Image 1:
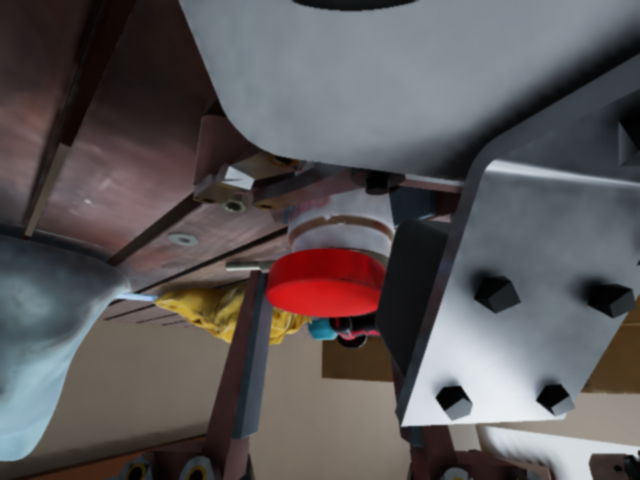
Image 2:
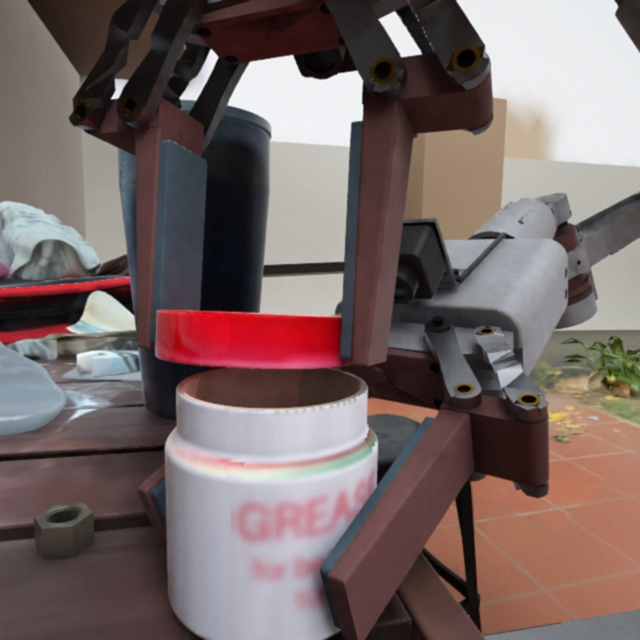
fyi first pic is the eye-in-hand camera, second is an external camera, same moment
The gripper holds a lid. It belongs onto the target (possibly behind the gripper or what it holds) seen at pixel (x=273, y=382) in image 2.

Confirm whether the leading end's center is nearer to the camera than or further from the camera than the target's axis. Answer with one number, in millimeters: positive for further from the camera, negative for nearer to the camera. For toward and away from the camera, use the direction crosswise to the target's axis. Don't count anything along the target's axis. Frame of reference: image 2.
+7
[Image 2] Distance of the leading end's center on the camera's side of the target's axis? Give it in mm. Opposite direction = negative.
-7
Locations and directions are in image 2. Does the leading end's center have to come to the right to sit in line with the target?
Yes
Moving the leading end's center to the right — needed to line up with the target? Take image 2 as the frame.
Yes
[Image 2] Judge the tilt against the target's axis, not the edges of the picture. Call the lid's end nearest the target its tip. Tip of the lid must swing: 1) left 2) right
2
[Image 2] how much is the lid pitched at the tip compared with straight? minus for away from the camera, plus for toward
+5.6°
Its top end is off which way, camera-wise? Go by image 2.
Away from the camera.
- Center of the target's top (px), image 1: (341, 268)
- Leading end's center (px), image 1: (327, 276)
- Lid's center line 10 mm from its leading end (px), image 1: (327, 296)
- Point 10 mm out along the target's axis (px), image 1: (342, 288)
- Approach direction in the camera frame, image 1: [0.00, -0.90, 0.44]
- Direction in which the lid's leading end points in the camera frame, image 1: [0.02, -0.85, 0.53]
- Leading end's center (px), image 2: (258, 357)
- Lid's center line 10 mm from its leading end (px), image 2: (260, 322)
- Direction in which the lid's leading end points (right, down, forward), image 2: [-0.04, 1.00, 0.01]
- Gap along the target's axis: 5 mm
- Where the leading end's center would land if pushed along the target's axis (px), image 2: (258, 376)
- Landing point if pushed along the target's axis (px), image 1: (327, 266)
